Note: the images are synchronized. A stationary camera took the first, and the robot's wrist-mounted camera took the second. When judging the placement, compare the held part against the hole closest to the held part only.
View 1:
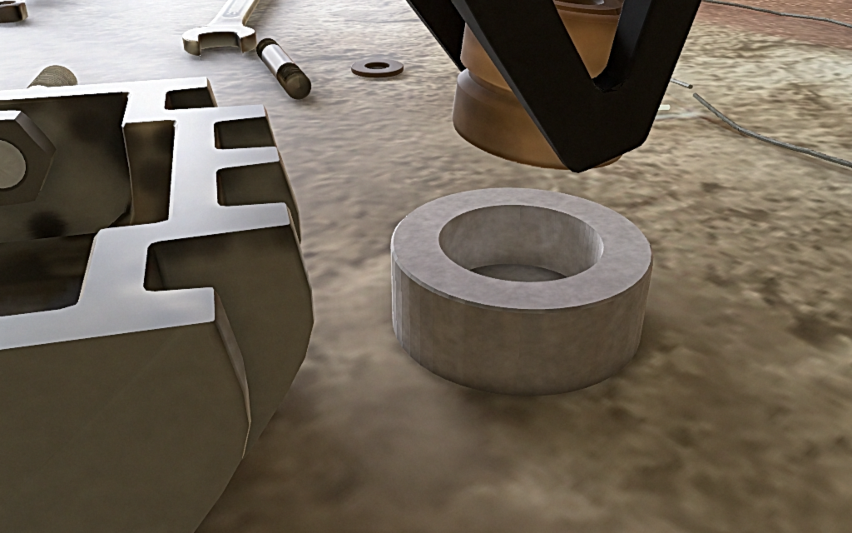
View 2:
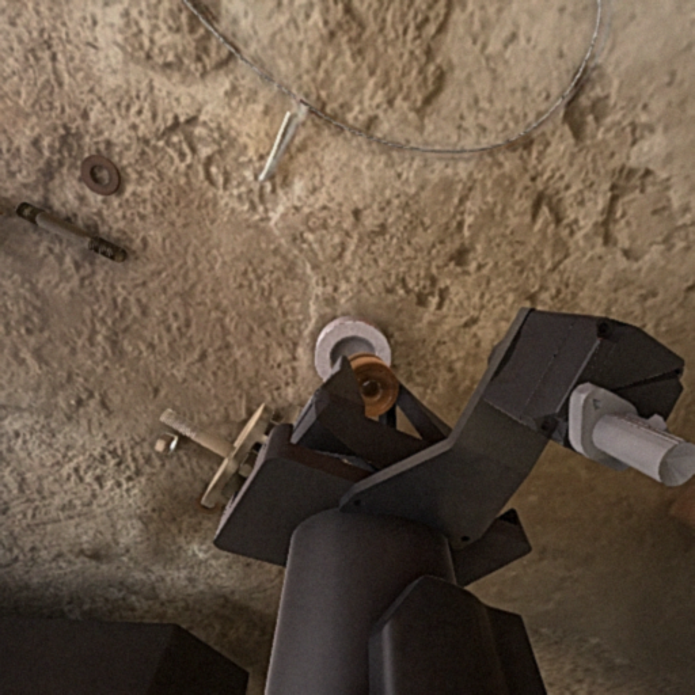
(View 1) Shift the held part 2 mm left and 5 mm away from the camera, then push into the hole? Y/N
No. Swing the held part's back end 7 deg left, pivoting on its leading end. Then make that move, and guide it straight in.
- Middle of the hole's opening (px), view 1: (520,239)
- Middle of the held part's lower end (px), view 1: (537,137)
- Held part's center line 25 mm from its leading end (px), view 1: (565,2)
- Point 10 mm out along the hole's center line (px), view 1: (523,196)
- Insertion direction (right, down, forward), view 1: [0.00, 0.87, 0.50]
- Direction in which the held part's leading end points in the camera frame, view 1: [-0.13, 0.86, 0.50]
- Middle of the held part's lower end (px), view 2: (362,376)
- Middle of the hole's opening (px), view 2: (353,359)
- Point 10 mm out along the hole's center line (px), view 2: (354,363)
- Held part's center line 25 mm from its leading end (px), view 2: (370,390)
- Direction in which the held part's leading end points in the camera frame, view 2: [-0.14, -0.23, 0.96]
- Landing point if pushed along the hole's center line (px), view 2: (359,362)
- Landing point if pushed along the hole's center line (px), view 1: (528,251)

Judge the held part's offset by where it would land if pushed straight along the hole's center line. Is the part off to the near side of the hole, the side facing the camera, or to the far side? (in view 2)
far

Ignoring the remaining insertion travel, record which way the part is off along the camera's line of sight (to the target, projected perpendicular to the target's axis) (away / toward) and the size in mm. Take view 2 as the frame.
Away, 4 mm

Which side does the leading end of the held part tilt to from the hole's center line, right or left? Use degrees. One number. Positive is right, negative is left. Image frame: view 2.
-6
